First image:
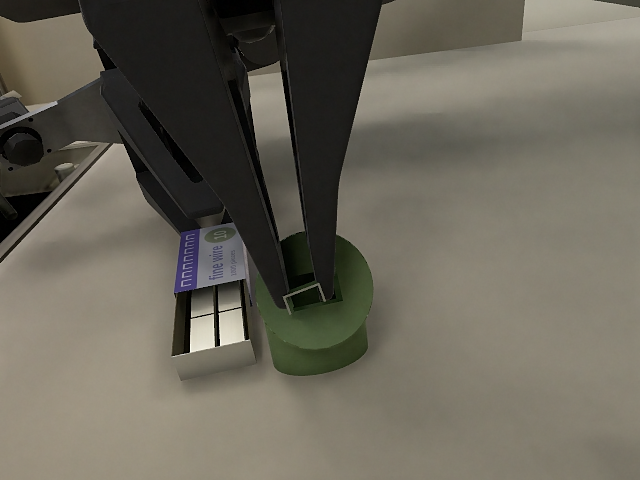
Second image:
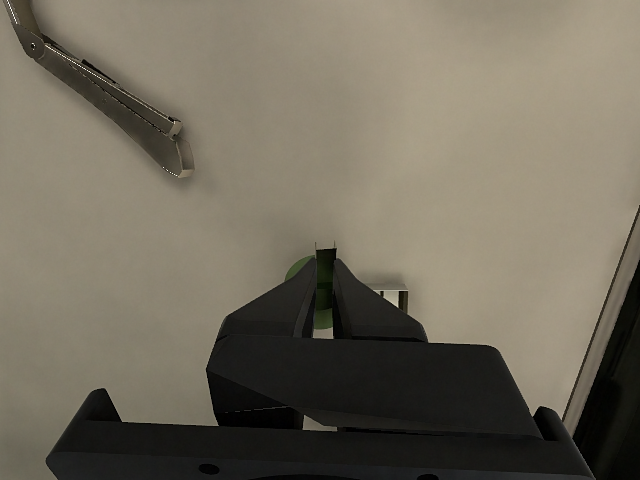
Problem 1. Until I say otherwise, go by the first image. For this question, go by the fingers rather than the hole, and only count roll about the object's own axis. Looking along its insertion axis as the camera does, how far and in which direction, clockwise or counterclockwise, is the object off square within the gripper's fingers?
It's 9° counterclockwise off square in the fingers.
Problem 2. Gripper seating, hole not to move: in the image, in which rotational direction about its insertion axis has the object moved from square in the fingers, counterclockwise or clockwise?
Counterclockwise
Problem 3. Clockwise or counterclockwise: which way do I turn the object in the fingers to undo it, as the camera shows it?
clockwise
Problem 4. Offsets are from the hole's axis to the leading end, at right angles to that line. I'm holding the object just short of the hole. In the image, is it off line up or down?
down
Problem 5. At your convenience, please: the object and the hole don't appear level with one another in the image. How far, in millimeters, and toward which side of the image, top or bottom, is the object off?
Toward the bottom, 1.0 mm
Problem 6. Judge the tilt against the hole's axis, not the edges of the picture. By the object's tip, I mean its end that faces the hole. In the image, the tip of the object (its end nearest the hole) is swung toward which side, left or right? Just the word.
right
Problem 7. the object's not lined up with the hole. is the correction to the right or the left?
to the right
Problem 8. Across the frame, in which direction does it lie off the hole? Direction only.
left
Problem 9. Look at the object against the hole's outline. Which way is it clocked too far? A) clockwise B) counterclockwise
B
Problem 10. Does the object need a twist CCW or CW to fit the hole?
It needs a 9° twist CW.
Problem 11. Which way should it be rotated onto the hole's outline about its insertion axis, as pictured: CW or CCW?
CW
